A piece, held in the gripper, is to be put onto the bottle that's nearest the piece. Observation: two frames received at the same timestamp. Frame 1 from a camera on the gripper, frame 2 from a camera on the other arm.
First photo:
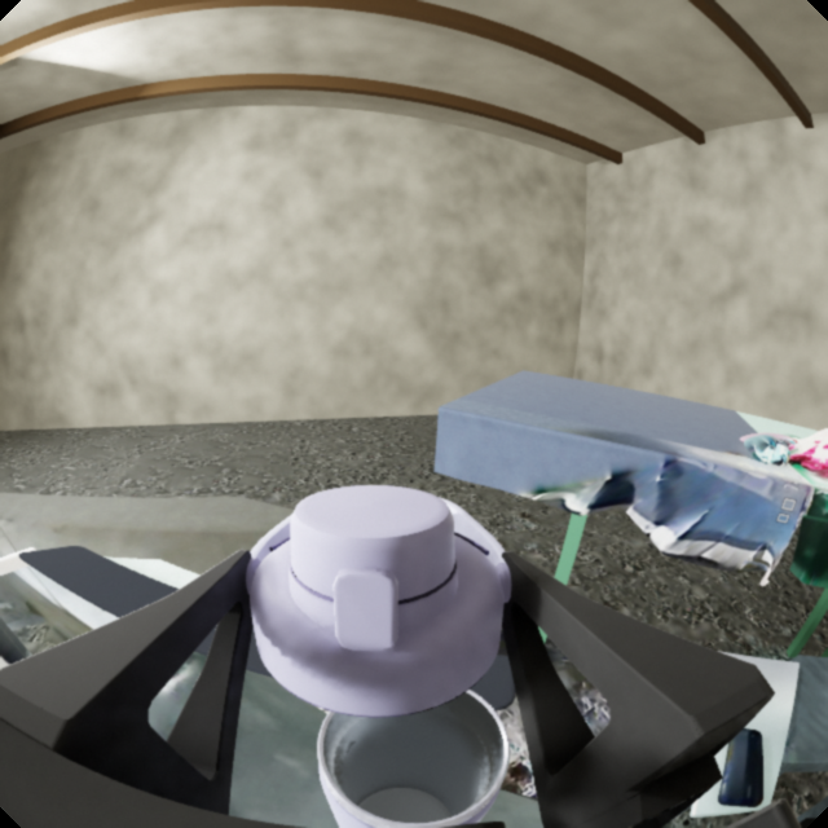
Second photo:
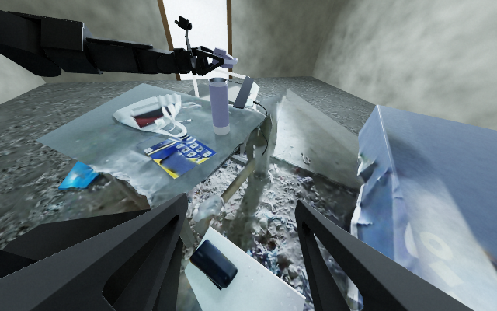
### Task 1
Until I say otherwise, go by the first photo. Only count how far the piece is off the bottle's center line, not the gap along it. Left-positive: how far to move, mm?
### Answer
-12.9 mm
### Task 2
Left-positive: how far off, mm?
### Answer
12.9 mm
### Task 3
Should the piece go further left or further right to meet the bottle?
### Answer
right
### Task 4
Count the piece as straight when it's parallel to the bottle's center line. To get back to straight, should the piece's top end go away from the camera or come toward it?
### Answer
Toward
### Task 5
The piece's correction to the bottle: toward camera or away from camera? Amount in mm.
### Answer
Toward camera, 17.3 mm.
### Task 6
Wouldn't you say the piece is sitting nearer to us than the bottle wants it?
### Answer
No
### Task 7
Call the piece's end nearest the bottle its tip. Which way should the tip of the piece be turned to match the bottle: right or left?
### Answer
Left
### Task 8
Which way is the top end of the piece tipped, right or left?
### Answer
It's tipped left.
